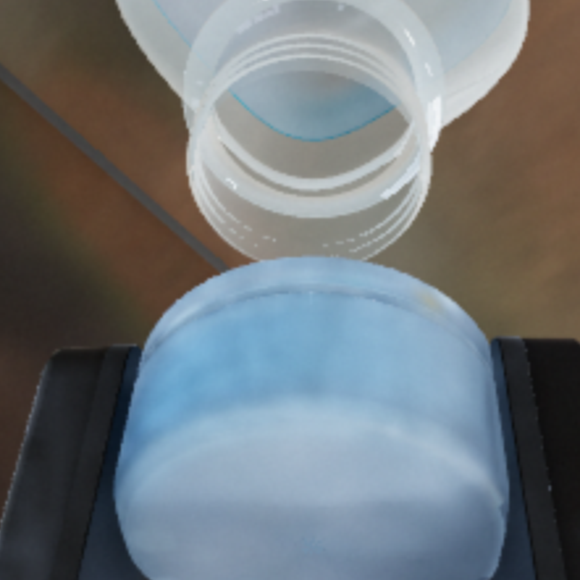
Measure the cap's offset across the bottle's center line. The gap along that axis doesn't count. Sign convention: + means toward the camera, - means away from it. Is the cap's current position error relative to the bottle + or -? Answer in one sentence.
The error is -.
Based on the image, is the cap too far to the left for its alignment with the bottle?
No
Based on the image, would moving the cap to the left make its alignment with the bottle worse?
No
